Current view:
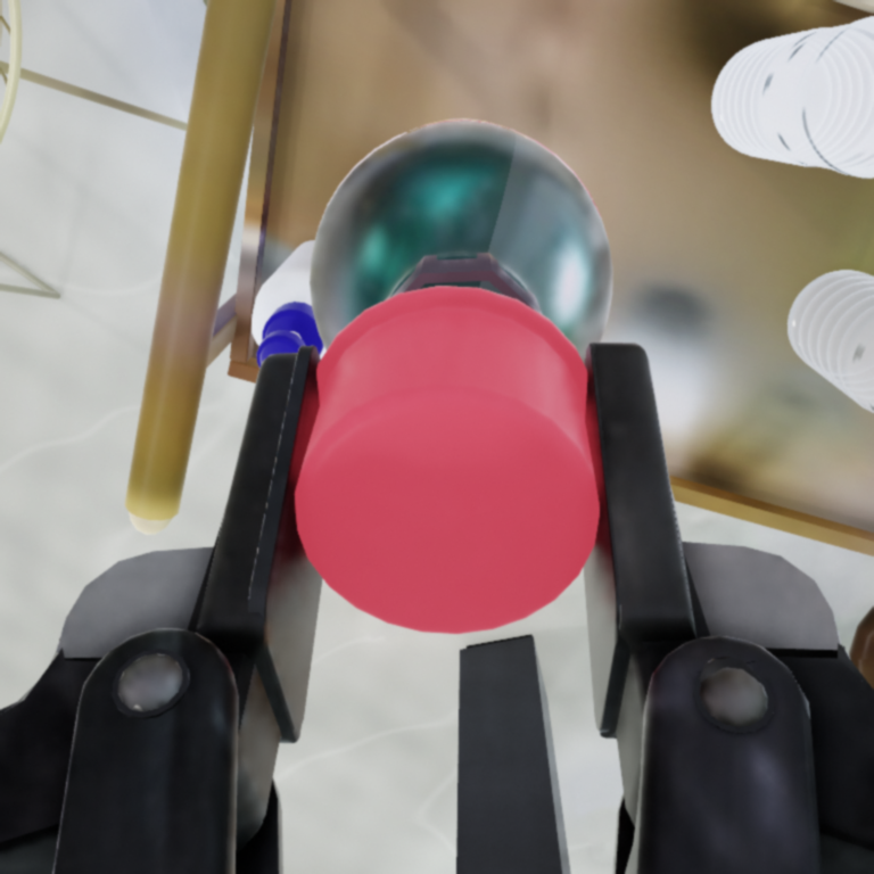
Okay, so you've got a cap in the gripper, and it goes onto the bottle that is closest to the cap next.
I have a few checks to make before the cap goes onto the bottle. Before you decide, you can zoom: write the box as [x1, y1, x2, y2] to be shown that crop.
[210, 160, 730, 680]
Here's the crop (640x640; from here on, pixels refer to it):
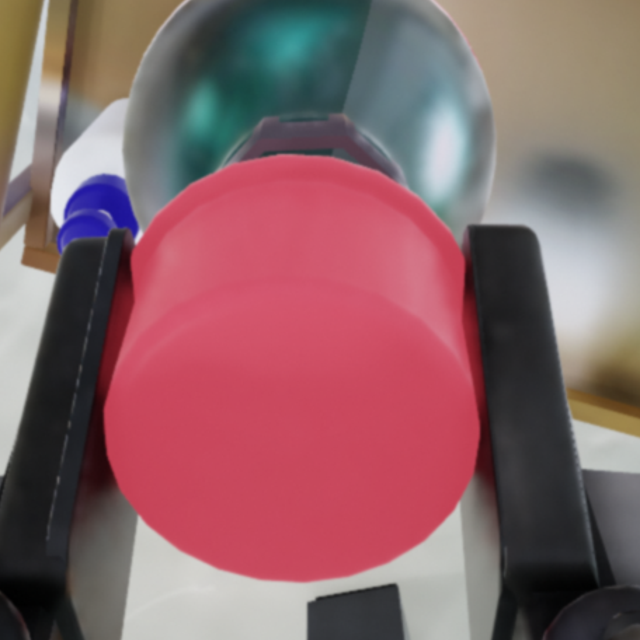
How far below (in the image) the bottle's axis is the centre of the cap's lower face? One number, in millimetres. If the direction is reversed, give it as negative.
-0.1
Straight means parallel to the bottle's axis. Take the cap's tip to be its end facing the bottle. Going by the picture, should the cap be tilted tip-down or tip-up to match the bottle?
tip-down
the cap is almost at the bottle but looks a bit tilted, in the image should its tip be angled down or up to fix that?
its tip should be angled down.
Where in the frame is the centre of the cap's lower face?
(297, 315)
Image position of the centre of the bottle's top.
(308, 241)
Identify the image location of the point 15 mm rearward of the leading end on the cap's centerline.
(292, 408)
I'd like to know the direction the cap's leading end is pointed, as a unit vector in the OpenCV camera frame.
[0.04, -0.53, 0.84]
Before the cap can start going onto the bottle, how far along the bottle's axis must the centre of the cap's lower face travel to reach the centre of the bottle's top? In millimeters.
Hard to tell when looking along the axis: roughly 21 to 36 mm. A look from the side would settle it.
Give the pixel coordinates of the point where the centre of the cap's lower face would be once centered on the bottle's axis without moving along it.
(305, 316)
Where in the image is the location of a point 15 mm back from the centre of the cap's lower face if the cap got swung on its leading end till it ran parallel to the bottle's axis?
(294, 373)
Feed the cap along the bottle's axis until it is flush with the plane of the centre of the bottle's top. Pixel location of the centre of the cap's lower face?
(302, 241)
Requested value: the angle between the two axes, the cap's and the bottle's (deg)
13°
